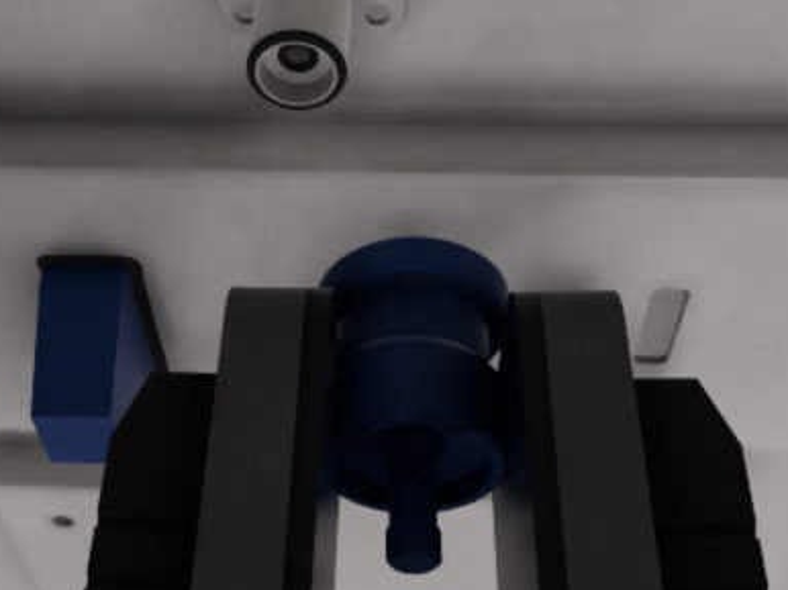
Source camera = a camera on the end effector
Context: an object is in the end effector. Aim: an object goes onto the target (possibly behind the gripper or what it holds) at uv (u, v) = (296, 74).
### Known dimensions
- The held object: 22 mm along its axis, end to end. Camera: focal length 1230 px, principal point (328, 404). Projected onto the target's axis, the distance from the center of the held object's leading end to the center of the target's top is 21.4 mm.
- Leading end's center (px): (412, 296)
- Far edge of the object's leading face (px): (404, 354)
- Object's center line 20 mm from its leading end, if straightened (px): (407, 535)
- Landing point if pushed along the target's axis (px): (416, 98)
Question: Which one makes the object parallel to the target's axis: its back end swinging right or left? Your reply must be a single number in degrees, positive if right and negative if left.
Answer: -1
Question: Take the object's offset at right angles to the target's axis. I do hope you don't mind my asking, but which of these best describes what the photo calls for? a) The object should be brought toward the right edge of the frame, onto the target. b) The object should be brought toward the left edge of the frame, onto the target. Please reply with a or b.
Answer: b
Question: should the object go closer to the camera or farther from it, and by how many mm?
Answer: closer to the camera, 1.8 mm
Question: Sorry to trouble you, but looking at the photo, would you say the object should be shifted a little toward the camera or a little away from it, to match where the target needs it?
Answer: toward
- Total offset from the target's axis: 10.3 mm
